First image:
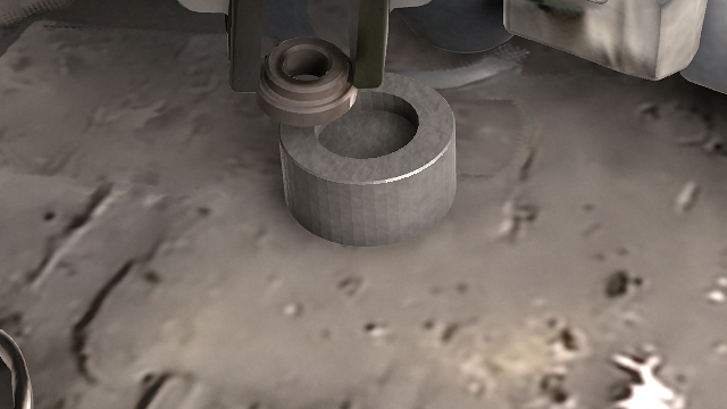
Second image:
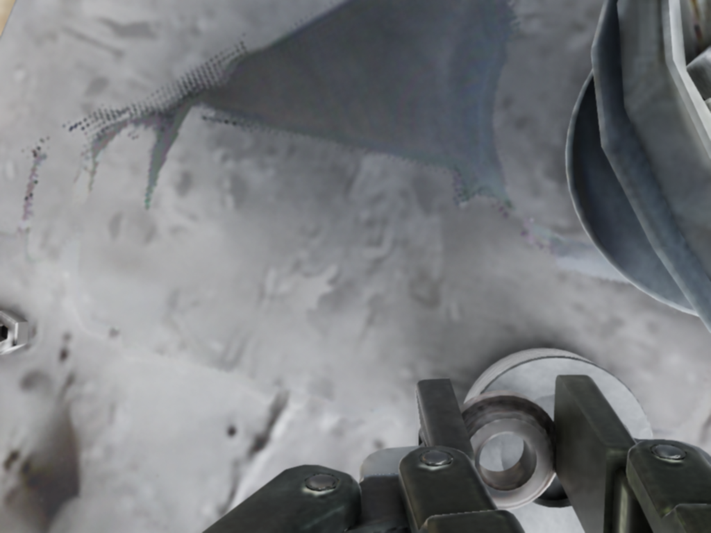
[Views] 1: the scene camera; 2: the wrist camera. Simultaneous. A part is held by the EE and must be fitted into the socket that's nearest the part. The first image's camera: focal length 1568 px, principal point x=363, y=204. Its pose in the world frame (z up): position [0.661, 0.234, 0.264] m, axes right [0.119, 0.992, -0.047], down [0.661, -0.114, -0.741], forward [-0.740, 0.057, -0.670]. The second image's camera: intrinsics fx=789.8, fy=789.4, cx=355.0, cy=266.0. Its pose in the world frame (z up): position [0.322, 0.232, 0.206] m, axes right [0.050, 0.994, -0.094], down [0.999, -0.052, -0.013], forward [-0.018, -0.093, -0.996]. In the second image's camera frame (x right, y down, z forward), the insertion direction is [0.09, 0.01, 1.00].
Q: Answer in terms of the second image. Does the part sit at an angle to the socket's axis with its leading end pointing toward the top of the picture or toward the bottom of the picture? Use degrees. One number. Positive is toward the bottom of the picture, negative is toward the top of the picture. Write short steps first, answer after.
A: Leading end at x=497, y=445
10 mm back along its center line: x=506, y=460
If it were straight, that would be at x=502, y=455
The difference has a component of 4.7 px toward the bottom of the picture
At about 4.84 px/mm, that's 4.7 / 4.84 = 1.0 mm
Its tail end leans asin(1.0 / 10) = 6° that way, so its leading end points toward the top of the picture
So: -6
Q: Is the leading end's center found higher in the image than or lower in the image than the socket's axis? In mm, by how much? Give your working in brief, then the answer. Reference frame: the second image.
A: Leading end at x=497, y=445, socket at x=557, y=450
Gap along the axis ≈ 9.1 mm
Pushed straight in, it lands at x=494, y=437
Its miss has a component of 12.4 px toward the top of the picture
Scale that way ≈ 4.35 px/mm
Offset = 12.4 / 4.35 = 2.9 mm
So: Higher, 2.9 mm
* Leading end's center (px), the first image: x=305, y=92
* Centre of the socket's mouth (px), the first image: x=366, y=124
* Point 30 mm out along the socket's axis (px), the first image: x=360, y=24
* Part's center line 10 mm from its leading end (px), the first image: x=306, y=61
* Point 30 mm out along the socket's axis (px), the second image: x=582, y=485
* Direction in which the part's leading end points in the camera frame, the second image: [0.00, -0.08, 1.00]
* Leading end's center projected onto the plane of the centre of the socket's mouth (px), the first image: x=308, y=121
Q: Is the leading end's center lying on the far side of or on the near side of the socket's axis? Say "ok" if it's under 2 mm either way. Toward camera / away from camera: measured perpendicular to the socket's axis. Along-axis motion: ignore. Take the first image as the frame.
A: Far side
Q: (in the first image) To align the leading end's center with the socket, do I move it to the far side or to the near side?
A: Near side
